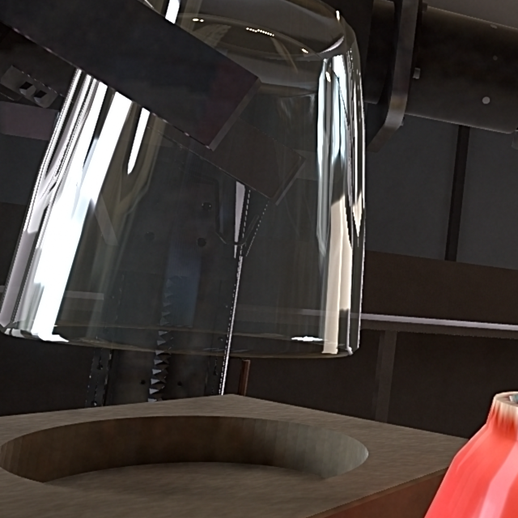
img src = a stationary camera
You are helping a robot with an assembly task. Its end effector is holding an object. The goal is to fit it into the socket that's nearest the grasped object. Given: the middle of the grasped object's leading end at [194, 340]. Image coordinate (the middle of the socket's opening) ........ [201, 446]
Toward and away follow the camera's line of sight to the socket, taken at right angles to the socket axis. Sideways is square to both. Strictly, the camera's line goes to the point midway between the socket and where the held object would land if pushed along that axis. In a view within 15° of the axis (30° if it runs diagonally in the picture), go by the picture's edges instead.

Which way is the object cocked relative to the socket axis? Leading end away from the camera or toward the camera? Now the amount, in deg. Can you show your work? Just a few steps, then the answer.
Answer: If it were straight, the object would be seen about 85° from end-on
It's seen about 86° from end-on
Its top leans 86 - 85 = 1° away from the camera, so its leading end points toward the camera
=> 1° toward

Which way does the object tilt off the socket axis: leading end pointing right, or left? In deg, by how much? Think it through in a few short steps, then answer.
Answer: Leading end at [194, 340]
50 mm back along its center line: [227, 132]
If it were straight, that would be at [225, 131]
The difference has a component of 2.0 px right
At about 4.56 px/mm, that's 2.0 / 4.56 = 0.4 mm
Its top leans asin(0.4 / 50) = 0° that way
=> 0°

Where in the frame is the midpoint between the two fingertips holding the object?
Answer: [266, 153]

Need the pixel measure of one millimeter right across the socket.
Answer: 4.8

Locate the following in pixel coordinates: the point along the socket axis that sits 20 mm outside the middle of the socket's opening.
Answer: [213, 357]

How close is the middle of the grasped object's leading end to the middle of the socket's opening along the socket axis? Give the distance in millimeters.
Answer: 23.6 mm

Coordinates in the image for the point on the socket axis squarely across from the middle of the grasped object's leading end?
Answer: [216, 342]

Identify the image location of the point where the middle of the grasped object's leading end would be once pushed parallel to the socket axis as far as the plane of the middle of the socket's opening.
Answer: [179, 445]
